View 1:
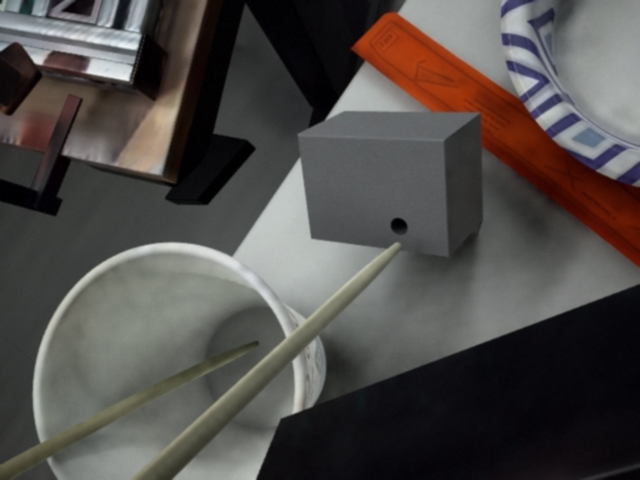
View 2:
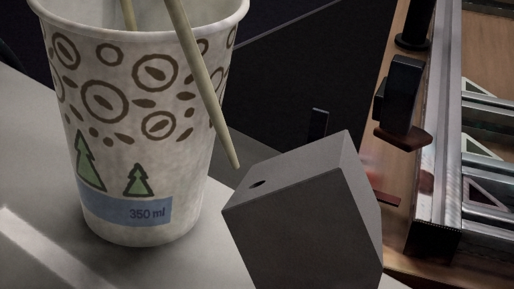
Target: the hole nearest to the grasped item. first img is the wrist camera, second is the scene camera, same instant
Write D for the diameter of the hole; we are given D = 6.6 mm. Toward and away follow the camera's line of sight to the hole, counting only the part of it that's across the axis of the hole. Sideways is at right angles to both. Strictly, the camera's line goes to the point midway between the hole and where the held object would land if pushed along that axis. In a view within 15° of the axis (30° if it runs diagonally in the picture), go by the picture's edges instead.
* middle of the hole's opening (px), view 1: x=399, y=226
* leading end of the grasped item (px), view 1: x=398, y=245
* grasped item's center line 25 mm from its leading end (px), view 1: x=371, y=271
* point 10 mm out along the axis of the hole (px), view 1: x=386, y=237
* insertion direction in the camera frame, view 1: [0.51, -0.39, 0.77]
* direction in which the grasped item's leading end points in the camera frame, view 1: [0.44, -0.31, 0.84]
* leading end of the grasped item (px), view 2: x=236, y=168
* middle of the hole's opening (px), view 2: x=257, y=184
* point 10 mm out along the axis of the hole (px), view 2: x=245, y=158
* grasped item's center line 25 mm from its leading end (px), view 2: x=211, y=101
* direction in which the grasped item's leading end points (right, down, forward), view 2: [0.33, 0.91, 0.26]
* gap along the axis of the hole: 8.6 mm
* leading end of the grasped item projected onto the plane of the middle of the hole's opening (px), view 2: x=246, y=190
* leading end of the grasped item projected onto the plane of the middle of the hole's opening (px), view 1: x=408, y=236
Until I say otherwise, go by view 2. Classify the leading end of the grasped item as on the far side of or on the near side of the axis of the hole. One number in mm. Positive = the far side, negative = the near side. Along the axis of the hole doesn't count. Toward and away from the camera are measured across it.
-2.2
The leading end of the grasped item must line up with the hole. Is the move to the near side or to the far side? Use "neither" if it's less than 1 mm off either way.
far side
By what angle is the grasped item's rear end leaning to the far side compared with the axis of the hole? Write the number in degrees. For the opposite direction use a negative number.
-7
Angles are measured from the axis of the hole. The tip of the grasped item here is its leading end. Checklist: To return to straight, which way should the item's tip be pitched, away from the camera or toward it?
The tip should be pitched 7° toward the camera.
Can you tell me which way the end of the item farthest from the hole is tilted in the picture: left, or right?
Right
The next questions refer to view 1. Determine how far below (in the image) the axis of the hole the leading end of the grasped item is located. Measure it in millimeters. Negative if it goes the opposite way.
4.8
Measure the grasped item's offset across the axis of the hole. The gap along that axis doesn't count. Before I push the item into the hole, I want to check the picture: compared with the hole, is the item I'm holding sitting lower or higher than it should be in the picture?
lower
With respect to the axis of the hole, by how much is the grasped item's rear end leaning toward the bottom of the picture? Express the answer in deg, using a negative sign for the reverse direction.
0
